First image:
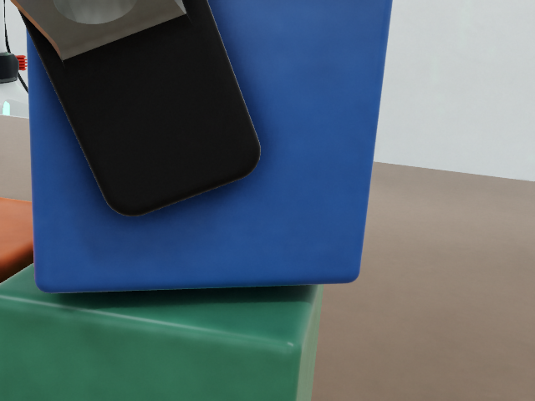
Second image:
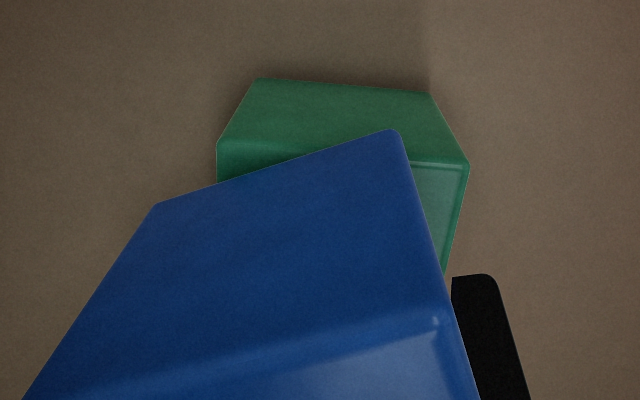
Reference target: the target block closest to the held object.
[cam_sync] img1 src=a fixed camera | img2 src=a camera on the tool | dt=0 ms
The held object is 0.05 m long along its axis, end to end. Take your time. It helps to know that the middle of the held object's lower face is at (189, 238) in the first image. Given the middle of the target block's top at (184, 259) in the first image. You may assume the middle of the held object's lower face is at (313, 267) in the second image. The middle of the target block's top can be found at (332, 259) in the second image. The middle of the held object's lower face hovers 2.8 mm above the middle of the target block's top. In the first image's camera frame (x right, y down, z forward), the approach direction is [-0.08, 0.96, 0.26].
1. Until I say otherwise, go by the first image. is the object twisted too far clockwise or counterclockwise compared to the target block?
counterclockwise
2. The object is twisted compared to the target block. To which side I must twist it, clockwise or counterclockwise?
Clockwise
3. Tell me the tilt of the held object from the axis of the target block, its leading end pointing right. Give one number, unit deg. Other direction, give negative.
0
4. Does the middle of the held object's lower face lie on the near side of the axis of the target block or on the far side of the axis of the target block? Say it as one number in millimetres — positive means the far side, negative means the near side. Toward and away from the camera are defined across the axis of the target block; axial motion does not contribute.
+3.9
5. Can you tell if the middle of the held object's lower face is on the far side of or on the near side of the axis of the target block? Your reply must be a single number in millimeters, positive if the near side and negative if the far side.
-3.9
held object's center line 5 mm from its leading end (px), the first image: (190, 212)
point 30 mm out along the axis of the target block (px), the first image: (191, 95)
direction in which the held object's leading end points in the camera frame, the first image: [-0.07, 0.96, 0.26]
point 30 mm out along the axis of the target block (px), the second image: (329, 367)
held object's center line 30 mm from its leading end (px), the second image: (304, 382)
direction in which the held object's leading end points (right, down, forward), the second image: [0.03, -0.47, 0.88]
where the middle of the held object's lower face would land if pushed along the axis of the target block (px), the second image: (313, 259)
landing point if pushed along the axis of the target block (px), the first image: (188, 252)
